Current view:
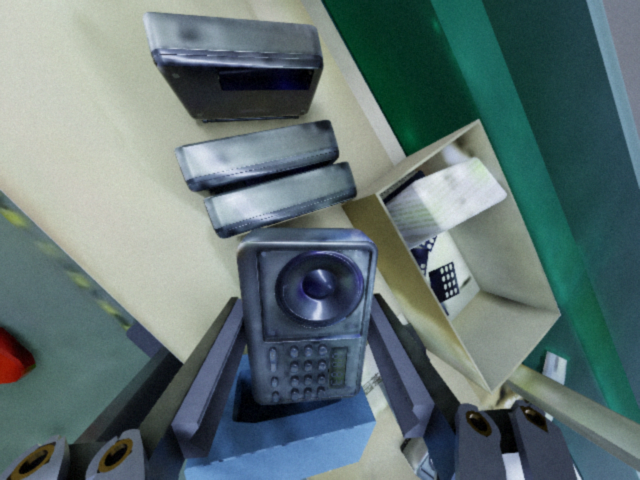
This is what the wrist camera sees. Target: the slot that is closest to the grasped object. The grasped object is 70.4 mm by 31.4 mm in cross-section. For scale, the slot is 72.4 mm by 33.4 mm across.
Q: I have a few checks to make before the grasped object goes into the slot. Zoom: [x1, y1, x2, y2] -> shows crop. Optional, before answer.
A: [110, 130, 460, 480]
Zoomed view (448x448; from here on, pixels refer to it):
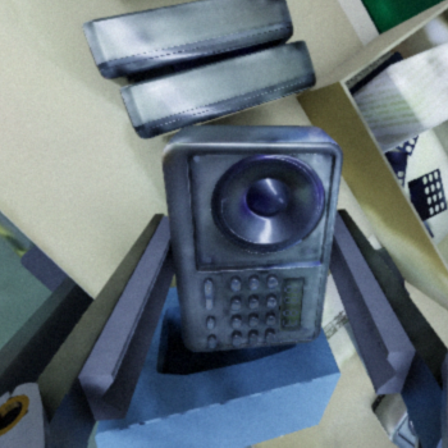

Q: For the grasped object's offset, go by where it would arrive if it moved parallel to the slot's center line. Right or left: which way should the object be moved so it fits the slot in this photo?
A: left

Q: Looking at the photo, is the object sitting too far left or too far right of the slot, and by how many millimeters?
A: Too far right, 12 mm

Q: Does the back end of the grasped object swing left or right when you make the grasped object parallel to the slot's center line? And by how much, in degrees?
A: Right, 7°

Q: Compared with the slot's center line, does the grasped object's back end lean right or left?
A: Left

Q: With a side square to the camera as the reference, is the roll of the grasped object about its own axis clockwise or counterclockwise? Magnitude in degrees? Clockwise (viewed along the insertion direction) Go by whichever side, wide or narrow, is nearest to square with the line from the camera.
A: Counterclockwise, 2°

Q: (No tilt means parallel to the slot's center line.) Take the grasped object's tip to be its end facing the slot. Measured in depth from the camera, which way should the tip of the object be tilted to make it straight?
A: Away from the camera

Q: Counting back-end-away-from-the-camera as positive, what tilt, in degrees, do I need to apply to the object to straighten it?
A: -3 degrees

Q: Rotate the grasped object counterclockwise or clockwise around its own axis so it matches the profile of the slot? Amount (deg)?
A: Counterclockwise, 9°

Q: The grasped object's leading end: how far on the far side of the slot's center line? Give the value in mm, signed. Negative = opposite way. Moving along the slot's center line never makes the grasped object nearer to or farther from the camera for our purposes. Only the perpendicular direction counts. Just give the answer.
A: +2

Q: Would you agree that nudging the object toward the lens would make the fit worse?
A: No
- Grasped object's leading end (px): [252, 322]
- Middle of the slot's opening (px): [229, 328]
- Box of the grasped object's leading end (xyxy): [192, 297, 311, 353]
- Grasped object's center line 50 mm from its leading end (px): [253, 249]
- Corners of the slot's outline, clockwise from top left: [164, 308], [282, 292], [299, 351], [153, 382]
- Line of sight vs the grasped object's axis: 35°
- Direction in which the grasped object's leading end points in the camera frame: [-0.03, 0.95, 0.30]
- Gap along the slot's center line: 6 mm
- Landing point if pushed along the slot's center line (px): [251, 328]
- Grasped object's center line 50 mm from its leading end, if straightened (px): [265, 255]
